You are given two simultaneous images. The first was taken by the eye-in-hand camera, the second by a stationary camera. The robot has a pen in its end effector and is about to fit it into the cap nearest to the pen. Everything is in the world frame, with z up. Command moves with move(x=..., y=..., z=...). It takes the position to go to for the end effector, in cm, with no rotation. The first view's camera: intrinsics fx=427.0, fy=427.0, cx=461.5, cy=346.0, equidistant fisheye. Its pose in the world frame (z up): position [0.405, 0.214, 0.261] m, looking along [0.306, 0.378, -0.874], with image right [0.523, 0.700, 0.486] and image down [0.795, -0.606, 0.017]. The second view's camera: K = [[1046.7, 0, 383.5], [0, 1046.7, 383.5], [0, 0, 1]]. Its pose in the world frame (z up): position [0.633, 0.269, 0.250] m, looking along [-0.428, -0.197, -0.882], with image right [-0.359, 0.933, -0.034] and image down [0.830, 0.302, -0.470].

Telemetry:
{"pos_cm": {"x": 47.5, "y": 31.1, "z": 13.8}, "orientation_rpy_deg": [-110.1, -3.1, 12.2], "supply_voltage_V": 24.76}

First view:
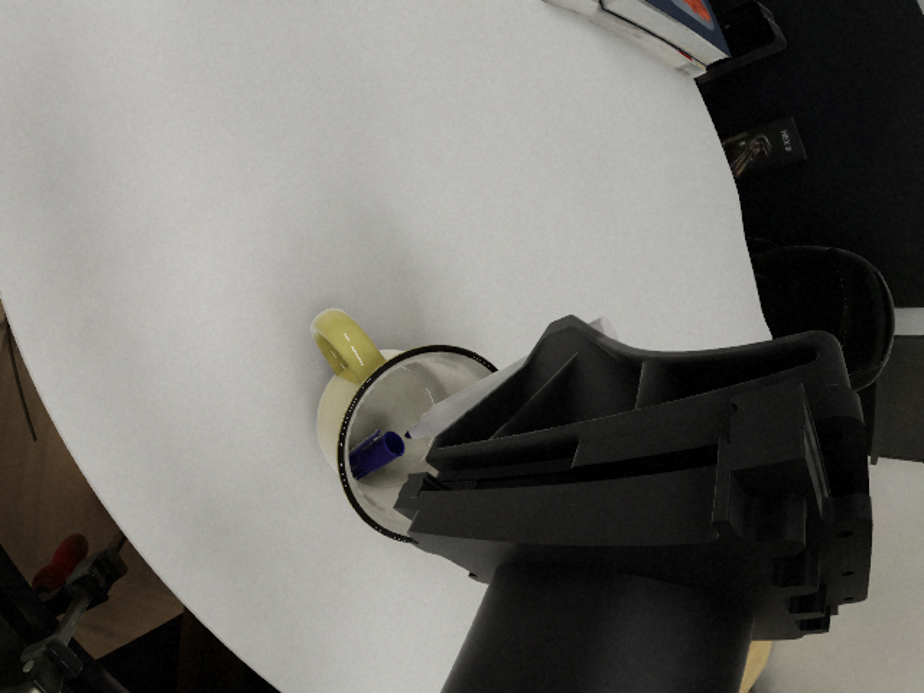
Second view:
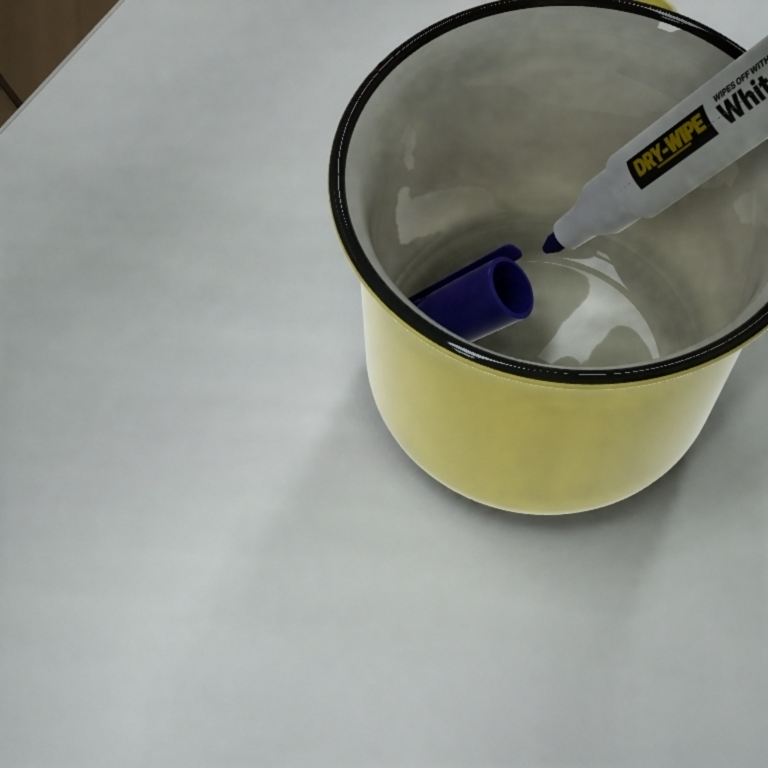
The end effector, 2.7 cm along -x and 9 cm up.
move(x=44.8, y=31.1, z=22.8)
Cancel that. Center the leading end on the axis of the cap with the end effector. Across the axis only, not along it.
move(x=47.6, y=31.4, z=13.5)
